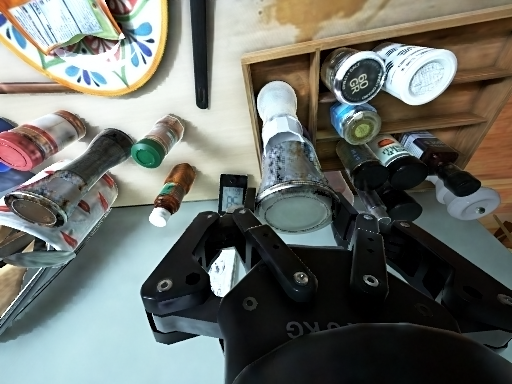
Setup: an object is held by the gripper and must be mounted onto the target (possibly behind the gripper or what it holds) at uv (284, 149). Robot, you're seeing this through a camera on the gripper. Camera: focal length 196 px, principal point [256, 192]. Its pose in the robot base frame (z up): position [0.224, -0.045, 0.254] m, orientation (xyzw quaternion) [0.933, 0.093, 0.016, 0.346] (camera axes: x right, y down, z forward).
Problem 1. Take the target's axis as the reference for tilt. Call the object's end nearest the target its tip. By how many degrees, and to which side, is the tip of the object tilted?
2° to the right

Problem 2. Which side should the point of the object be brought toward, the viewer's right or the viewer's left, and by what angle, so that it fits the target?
The viewer's left, 2°

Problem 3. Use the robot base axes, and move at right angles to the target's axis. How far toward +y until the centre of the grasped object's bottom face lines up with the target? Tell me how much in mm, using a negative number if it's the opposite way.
2.1

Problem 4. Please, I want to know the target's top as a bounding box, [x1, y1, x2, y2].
[263, 129, 305, 167]

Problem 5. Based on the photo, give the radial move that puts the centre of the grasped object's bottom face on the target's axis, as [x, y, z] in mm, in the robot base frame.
[-4.3, 2.1, 0.0]

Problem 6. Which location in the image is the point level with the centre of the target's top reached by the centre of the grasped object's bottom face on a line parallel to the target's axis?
[287, 152]

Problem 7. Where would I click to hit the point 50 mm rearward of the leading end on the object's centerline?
[294, 203]

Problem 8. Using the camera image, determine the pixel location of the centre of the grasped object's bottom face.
[289, 161]

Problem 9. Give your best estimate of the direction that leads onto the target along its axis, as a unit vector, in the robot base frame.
[0.00, 0.00, -1.00]

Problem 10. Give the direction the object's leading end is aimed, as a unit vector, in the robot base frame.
[-0.03, 0.15, -0.99]

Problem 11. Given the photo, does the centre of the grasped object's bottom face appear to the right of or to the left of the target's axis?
Right

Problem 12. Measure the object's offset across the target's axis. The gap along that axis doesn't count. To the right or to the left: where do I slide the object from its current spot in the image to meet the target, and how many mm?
To the left, 3.0 mm

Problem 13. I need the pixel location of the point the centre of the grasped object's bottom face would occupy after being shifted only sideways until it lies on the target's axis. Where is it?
[285, 158]

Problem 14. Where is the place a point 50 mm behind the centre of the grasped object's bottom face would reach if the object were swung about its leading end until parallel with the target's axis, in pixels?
[295, 196]

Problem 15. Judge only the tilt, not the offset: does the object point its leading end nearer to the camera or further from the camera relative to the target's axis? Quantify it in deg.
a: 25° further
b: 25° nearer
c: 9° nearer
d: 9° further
c

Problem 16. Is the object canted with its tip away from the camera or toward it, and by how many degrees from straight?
Tip toward the camera, 9°

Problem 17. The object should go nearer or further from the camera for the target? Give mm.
Nearer, 3.7 mm.

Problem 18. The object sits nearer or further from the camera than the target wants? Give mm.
Further, 3.7 mm.

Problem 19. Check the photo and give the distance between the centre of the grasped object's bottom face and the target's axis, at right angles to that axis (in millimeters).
4.8 mm
